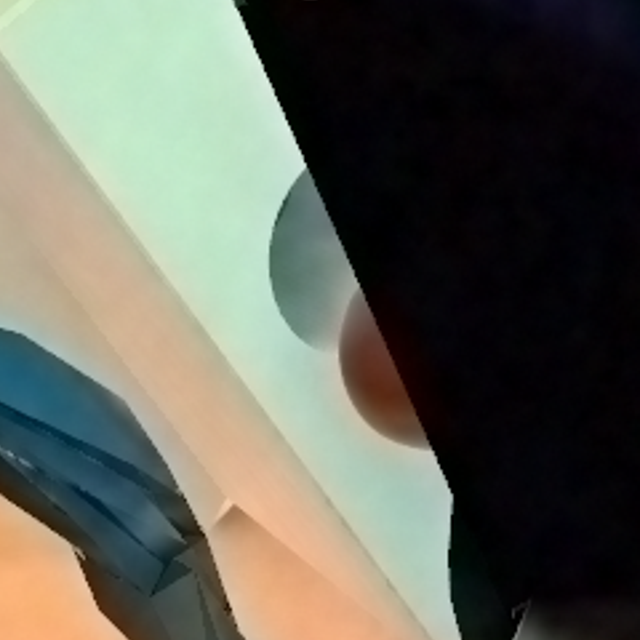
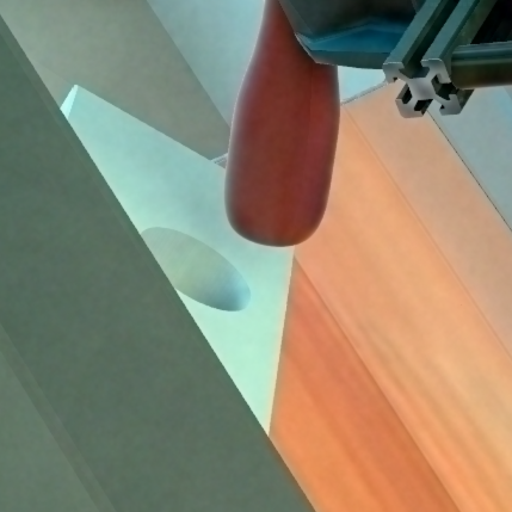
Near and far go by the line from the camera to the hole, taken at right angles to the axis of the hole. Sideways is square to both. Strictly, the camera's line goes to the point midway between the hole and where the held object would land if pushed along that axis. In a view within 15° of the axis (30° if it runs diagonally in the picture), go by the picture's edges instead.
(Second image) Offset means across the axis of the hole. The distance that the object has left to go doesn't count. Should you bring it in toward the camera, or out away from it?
In toward the camera

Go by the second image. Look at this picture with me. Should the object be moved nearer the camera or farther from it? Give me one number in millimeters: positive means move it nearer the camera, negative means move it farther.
+4.4 mm

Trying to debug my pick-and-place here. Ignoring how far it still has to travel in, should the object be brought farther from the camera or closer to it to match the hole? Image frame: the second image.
Closer

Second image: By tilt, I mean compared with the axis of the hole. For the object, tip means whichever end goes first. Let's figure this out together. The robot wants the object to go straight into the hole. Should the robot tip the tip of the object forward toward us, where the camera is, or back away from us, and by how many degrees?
Forward toward us, 9 degrees.

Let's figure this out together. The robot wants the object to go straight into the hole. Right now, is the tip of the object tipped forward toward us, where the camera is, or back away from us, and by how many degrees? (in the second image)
Back away from us, 9 degrees.

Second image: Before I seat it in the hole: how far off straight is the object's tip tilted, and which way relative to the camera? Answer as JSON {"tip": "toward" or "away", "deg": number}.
{"tip": "away", "deg": 9}

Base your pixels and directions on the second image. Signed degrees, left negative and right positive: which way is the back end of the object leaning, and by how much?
-22°

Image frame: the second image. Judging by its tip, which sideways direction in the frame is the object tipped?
Right

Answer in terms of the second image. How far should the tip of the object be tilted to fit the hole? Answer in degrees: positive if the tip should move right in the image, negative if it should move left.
-22°

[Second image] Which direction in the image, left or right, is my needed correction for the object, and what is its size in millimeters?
Left, 7.4 mm

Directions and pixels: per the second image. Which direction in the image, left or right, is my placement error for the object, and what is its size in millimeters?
Right, 7.4 mm
